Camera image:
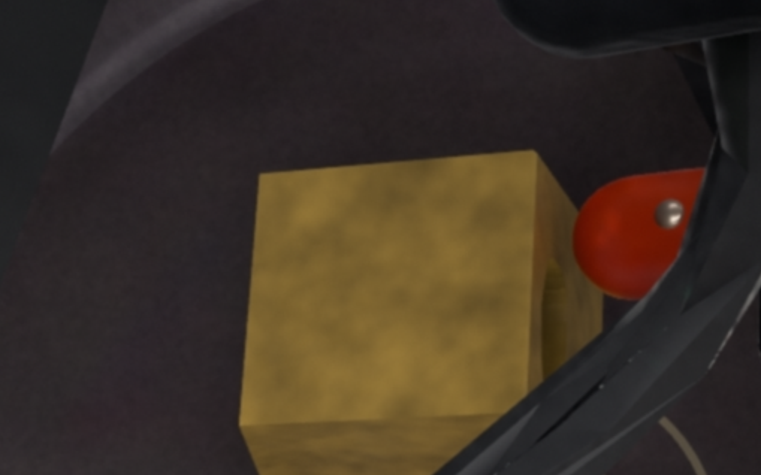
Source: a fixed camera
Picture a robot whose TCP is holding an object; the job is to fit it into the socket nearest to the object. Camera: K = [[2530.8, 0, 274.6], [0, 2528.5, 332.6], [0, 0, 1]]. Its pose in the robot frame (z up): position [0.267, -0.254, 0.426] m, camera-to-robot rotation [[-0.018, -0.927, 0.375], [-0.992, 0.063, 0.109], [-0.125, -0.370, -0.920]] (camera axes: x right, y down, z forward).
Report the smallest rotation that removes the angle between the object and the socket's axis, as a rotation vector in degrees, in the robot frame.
[5, -1, -1]
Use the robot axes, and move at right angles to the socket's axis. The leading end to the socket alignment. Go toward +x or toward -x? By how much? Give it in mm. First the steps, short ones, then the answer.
Move toward the bottom of the picture ≈ 13.2 mm, along [-0.92, 0.00, -0.39]
Move away from the viewer ≈ -5.7 mm, along [0.37, -0.27, -0.89]
x: 13.2 × -0.92 + -5.7 × 0.37 = -14.3 mm
Answer: 14.3 mm -x
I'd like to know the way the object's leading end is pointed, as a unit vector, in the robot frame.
[0.08, 0.94, -0.33]
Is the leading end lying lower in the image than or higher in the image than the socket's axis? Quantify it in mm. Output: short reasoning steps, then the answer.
Leading end at [575, 244], socket at [553, 331]
Gap along the axis ≈ 2.7 mm
Pushed straight in, it lands at [558, 246]
Its miss has a component of 84.9 px toward the top of the picture
Scale that way ≈ 6.45 px/mm
Offset = 84.9 / 6.45 = 13.2 mm
Answer: 13.2 mm higher
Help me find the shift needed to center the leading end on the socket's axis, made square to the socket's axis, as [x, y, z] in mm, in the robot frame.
[-14.3, 1.5, 0.0]
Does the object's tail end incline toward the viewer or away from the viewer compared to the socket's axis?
toward
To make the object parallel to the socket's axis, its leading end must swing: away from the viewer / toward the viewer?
toward
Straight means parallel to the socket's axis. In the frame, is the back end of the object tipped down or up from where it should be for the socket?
up
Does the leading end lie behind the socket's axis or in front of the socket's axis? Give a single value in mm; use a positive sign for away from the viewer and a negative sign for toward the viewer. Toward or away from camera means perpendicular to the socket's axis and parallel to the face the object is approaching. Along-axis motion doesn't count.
5.7
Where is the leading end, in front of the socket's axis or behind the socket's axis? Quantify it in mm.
5.7 mm behind
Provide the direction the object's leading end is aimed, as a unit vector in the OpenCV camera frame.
[-0.89, 0.10, 0.44]
